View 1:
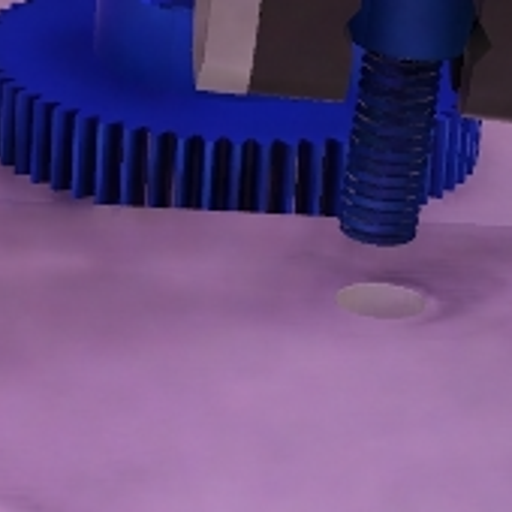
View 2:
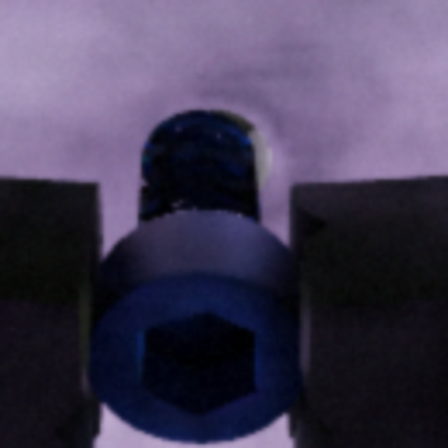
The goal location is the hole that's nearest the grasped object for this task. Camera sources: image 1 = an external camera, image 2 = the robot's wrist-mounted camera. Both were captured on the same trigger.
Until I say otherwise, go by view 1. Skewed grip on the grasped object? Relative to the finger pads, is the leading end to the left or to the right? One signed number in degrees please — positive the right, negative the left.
0

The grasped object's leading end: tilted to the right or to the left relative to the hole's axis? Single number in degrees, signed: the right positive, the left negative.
-3

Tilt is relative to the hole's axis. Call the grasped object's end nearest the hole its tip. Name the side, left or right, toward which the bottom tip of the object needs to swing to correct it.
right

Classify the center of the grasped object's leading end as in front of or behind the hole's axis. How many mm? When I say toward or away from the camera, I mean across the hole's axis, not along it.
3.4 mm behind

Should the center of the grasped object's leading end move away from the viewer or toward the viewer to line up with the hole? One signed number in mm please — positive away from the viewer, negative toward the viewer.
-3.4

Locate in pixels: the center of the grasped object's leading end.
(376, 230)

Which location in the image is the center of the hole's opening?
(381, 299)

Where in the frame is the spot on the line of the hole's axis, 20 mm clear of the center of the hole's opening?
(397, 112)

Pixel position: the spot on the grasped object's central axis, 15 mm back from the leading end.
(396, 90)

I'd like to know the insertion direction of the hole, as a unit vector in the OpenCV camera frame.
[-0.10, 0.89, 0.44]

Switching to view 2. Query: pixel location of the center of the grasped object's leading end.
(198, 155)

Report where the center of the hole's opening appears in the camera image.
(211, 161)

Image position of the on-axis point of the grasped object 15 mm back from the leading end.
(197, 257)

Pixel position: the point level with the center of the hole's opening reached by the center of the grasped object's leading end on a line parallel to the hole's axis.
(203, 121)

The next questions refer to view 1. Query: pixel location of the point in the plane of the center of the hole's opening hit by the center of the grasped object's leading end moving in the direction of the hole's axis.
(371, 286)

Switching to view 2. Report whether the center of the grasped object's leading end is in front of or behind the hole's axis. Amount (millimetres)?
3.4 mm in front
